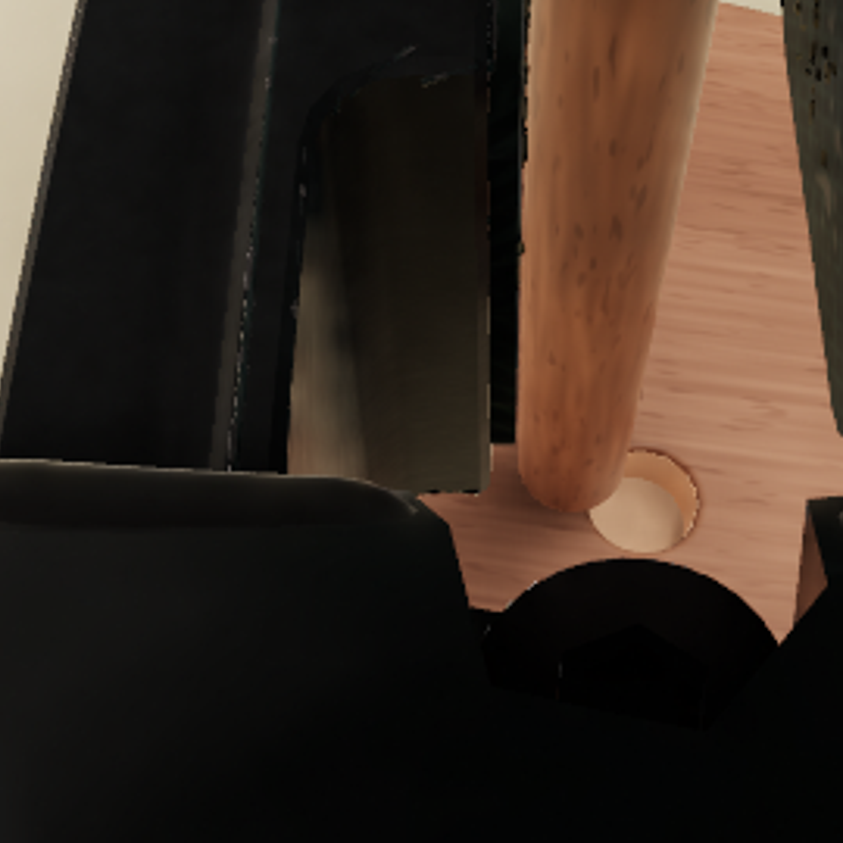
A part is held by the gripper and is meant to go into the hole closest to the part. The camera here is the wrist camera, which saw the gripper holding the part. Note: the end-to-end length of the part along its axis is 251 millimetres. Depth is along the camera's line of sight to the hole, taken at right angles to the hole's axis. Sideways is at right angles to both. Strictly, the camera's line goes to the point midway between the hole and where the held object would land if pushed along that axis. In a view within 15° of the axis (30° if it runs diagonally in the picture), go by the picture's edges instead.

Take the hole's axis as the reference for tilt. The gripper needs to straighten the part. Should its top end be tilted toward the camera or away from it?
away
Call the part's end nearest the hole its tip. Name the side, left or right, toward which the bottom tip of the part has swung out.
right
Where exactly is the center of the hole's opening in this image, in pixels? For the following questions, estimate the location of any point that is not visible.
(643, 499)
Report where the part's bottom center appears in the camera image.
(571, 463)
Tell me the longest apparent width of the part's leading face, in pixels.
106
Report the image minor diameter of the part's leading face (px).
99
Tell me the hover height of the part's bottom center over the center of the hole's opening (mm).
3.2
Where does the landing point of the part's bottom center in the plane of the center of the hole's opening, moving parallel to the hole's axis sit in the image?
(568, 472)
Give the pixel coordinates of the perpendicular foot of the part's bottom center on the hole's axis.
(647, 490)
